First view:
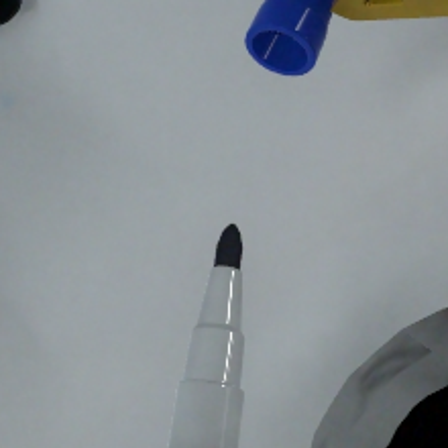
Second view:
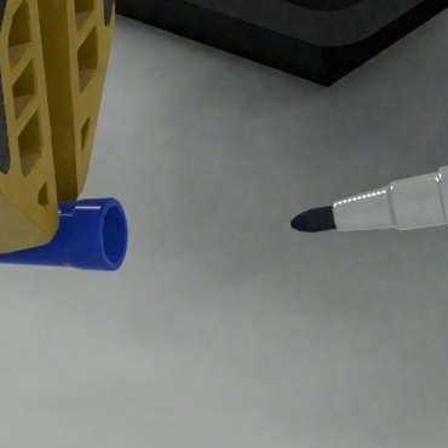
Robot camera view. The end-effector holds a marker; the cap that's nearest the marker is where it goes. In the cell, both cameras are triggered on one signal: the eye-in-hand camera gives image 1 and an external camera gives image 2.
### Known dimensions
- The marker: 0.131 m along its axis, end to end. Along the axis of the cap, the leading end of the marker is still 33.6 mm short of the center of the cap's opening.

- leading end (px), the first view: (232, 224)
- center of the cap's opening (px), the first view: (279, 52)
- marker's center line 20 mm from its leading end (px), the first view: (218, 334)
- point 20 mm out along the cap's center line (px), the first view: (237, 144)
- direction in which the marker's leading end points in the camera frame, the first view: [0.15, -0.97, 0.21]
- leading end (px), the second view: (290, 224)
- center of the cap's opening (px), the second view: (114, 234)
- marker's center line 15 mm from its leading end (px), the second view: (369, 210)
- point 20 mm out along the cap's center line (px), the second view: (212, 234)
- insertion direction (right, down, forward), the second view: [-0.93, 0.00, 0.37]
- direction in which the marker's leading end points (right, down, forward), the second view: [-0.97, 0.17, 0.16]
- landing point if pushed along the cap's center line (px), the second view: (124, 225)
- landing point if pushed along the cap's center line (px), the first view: (302, 67)
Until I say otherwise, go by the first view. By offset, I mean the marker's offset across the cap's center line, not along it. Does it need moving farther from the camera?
No.
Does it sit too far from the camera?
Yes.
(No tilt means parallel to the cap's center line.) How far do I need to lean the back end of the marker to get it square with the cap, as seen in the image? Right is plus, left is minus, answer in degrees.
-15°
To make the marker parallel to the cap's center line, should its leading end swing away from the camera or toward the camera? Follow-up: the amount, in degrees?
1 degree toward
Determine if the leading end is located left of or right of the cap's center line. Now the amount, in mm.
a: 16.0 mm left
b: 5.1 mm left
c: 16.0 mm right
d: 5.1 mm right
d
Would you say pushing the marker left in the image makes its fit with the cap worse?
No
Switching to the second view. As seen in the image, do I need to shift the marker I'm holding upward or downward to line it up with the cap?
downward
